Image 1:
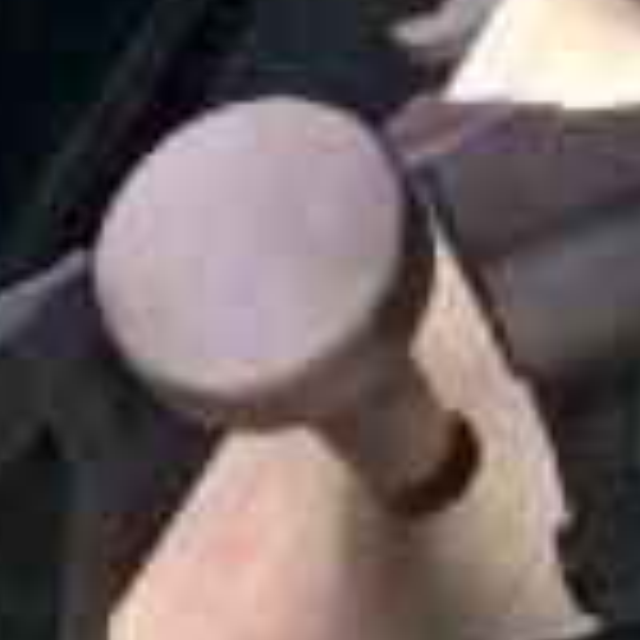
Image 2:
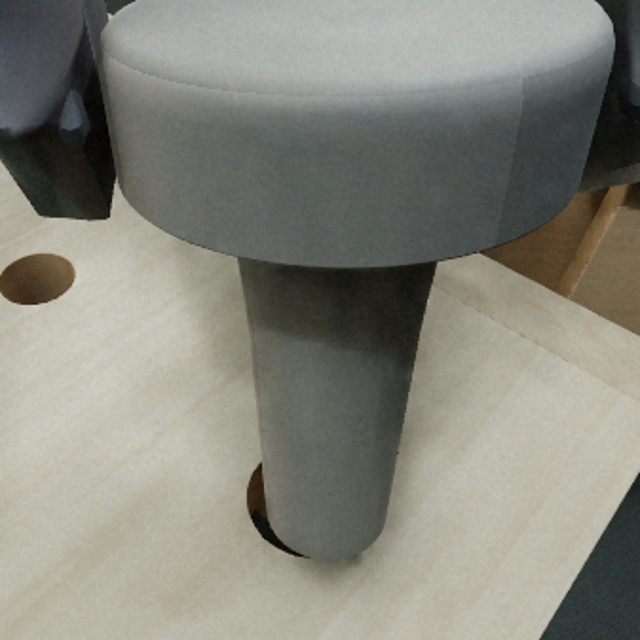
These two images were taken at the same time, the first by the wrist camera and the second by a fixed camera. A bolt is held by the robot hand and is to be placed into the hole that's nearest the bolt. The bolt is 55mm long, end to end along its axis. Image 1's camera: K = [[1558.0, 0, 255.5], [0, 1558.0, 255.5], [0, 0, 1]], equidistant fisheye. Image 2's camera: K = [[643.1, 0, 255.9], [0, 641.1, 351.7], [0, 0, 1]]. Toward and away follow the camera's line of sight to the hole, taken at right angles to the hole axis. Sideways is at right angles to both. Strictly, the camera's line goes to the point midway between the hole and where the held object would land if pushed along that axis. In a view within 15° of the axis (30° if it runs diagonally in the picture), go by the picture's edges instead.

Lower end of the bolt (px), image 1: x=398, y=437
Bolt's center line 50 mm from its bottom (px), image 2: x=342, y=84
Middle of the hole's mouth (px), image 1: x=421, y=462
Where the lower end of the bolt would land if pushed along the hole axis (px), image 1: x=406, y=447
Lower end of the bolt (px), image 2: x=325, y=509
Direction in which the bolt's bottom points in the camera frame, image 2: [0.04, 0.77, 0.64]
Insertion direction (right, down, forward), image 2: [-0.02, 0.64, 0.77]
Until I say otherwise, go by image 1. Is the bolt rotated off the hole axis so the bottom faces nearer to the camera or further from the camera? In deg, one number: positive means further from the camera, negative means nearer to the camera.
11
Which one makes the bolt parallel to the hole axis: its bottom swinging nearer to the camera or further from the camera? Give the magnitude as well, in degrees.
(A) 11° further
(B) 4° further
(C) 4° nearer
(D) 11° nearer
D
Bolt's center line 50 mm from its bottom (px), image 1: x=260, y=258
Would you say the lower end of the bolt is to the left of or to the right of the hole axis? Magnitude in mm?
Left, 0.5 mm
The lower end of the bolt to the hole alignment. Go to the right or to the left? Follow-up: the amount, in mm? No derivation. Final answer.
Right, 0.5 mm
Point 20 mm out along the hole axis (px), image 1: x=360, y=381
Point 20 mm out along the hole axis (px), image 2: x=325, y=407
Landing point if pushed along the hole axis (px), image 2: x=323, y=519
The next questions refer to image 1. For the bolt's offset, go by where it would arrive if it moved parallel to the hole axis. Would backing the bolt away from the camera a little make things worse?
Yes
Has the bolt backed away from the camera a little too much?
Yes
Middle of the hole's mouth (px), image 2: x=309, y=497
